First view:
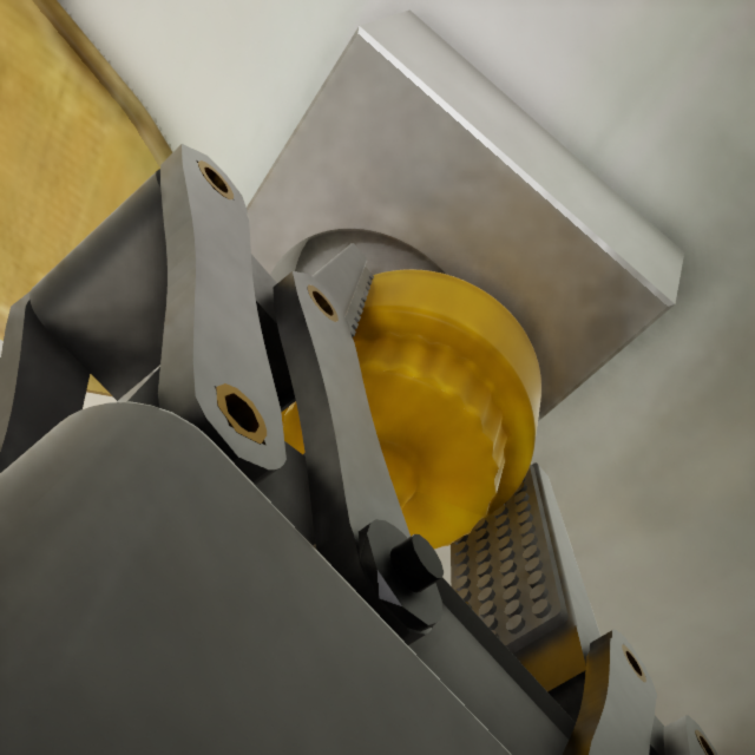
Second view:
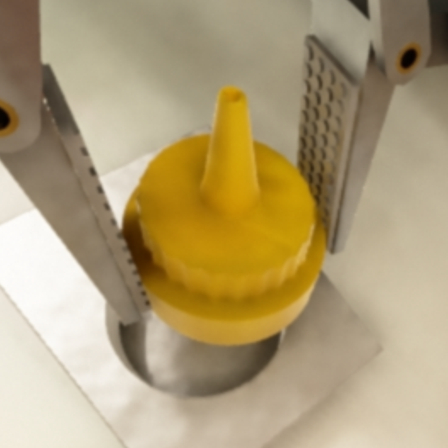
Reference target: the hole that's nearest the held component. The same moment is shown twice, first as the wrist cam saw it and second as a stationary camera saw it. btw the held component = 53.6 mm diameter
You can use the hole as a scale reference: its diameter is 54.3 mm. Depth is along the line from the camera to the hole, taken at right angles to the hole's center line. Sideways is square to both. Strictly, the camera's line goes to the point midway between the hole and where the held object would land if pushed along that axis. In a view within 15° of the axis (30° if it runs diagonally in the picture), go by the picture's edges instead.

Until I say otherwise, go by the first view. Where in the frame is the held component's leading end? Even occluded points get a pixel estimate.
(418, 382)
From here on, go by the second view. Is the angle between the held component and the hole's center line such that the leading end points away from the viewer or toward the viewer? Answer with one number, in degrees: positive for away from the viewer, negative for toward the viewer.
-8
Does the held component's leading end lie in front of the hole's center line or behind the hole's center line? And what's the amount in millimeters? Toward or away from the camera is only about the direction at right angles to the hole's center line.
behind, 11.9 mm
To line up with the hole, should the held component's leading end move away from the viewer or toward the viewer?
toward
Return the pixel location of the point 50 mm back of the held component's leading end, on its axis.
(232, 152)
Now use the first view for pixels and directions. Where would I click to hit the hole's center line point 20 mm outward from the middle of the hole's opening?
(329, 381)
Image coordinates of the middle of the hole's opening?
(365, 341)
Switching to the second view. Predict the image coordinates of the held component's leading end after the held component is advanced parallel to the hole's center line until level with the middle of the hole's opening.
(230, 271)
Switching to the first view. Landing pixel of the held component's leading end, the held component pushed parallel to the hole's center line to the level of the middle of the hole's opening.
(427, 368)
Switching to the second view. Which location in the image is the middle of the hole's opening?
(200, 310)
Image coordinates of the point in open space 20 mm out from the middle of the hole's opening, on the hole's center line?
(195, 292)
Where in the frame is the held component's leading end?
(229, 265)
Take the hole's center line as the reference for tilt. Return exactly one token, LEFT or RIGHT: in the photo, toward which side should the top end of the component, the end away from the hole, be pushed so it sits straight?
LEFT
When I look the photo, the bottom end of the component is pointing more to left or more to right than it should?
left
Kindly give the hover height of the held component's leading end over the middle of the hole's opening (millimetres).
6.4 mm
